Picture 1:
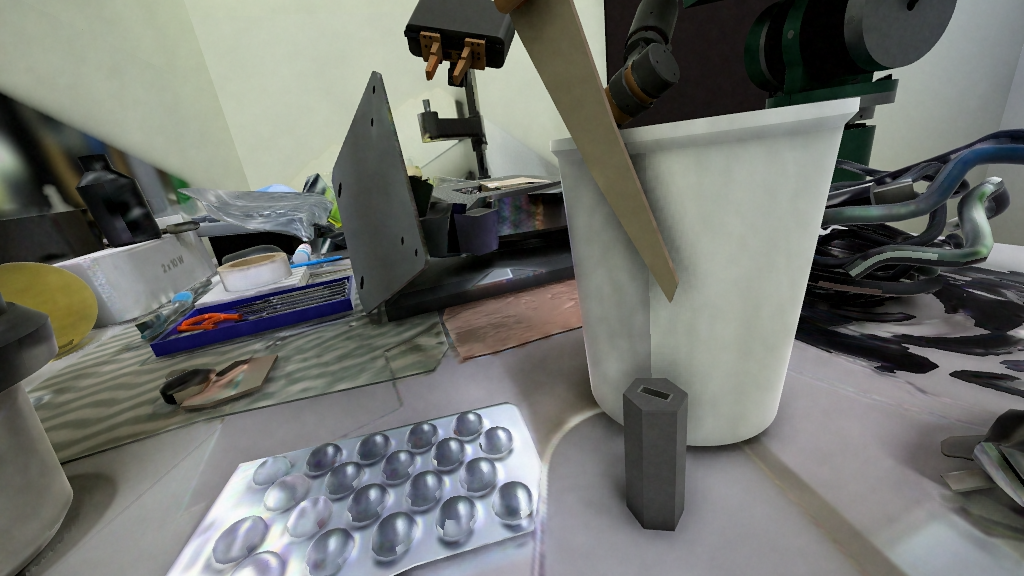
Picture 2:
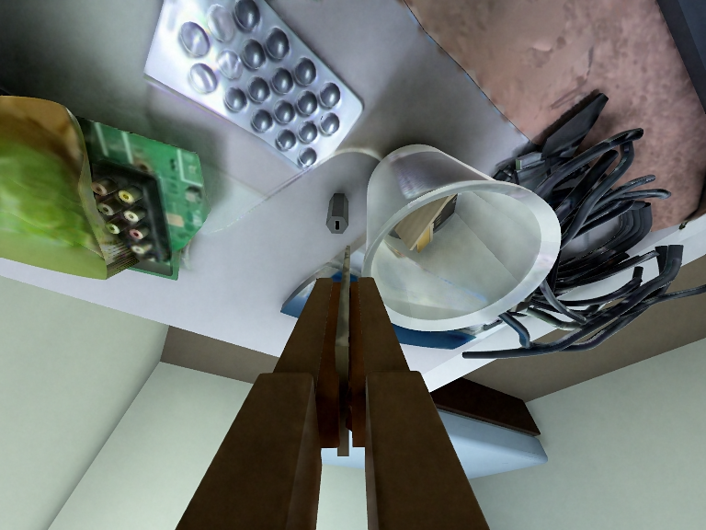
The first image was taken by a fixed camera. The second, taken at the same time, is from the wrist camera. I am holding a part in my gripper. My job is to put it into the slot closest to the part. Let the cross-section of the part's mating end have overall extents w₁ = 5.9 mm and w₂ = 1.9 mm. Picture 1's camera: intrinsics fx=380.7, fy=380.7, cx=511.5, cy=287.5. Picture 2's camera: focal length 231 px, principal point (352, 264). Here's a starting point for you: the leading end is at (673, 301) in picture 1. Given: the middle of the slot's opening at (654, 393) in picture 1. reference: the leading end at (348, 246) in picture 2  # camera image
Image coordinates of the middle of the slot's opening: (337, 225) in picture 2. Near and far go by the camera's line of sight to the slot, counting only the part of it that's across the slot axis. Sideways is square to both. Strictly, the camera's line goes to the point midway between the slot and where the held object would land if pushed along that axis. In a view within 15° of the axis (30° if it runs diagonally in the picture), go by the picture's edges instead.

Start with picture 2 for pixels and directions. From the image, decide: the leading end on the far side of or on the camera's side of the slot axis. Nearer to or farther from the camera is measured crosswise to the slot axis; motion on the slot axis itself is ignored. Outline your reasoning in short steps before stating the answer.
Picture 2: leading end at (348, 246), slot at (337, 225)
Picture 1: leading end at (673, 301), slot at (654, 393)
Let g be the gap along the axis, d the offset away from picture 2's camera, and s the offset to the right in picture 2
s ≈ 7.6 mm
In picture 2 it looks 11.6 mm out along the axis: 0.49 g + 0.87 d - 0.04 s = 11.6
In picture 1 it looks 21.3 mm out along the axis: 0.81 g - 0.21 d + 0.54 s = 21.3
Solving: g = 21.6 mm, d = 1.5 mm
Answer: Far side

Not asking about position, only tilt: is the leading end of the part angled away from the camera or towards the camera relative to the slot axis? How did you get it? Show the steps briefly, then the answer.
If it were straight, the part would be seen about 35° from end-on
It's seen about 12° from end-on
Its tail end leans 35 - 12 = 23° towards the camera, so its leading end points away from the camera
Answer: Away

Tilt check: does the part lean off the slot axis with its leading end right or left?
Right
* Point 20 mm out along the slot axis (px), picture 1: (654, 318)
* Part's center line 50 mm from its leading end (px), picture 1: (586, 102)
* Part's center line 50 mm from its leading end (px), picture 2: (347, 272)
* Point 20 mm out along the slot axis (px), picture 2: (335, 242)
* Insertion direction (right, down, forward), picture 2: [-0.01, -0.63, 0.77]
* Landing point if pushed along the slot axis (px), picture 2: (348, 227)
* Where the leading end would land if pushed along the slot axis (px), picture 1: (671, 379)

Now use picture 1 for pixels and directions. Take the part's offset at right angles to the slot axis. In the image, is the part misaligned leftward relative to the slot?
No

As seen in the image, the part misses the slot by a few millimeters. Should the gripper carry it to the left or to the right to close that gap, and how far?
To the left, 3.9 mm

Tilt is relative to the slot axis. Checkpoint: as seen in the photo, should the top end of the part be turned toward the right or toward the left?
right

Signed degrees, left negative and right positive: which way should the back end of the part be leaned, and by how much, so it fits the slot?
+22°
